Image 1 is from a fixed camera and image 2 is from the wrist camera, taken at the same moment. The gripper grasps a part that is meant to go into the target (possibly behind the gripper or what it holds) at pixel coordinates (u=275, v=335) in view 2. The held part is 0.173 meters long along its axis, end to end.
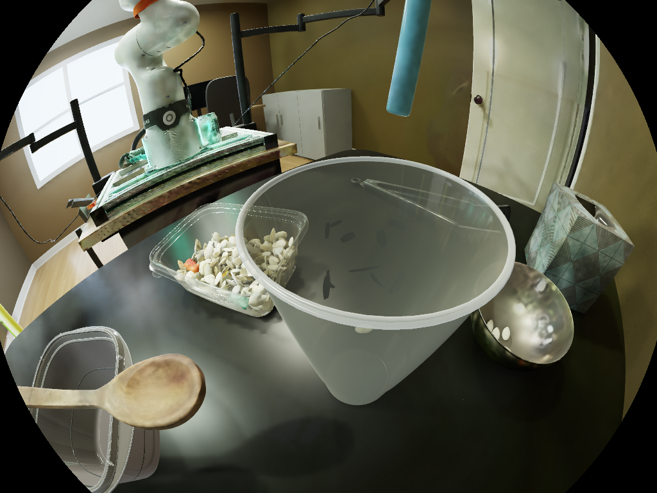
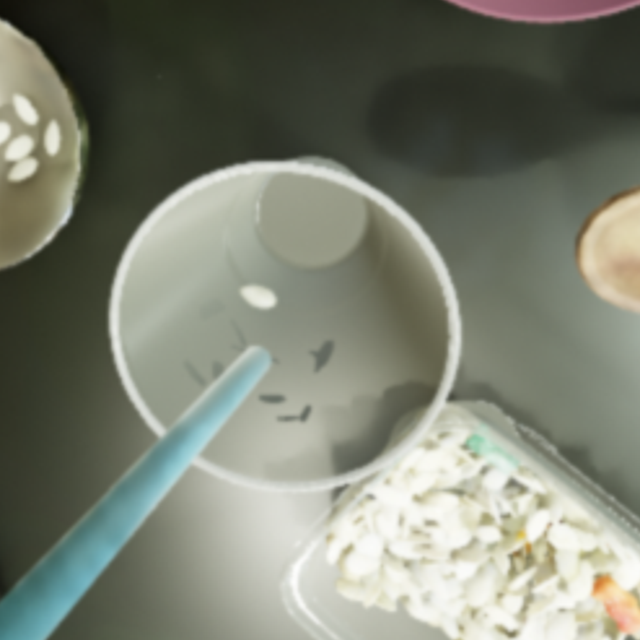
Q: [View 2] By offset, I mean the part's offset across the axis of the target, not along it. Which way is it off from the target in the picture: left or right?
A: Left
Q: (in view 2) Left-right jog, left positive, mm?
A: -2.5 mm
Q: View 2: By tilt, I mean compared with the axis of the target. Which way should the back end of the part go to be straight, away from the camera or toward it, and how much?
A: Away from the camera, 2 degrees.
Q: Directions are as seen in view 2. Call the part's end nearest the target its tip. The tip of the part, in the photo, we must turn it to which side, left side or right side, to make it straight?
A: left
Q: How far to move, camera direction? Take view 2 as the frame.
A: 5.0 mm away from the camera.
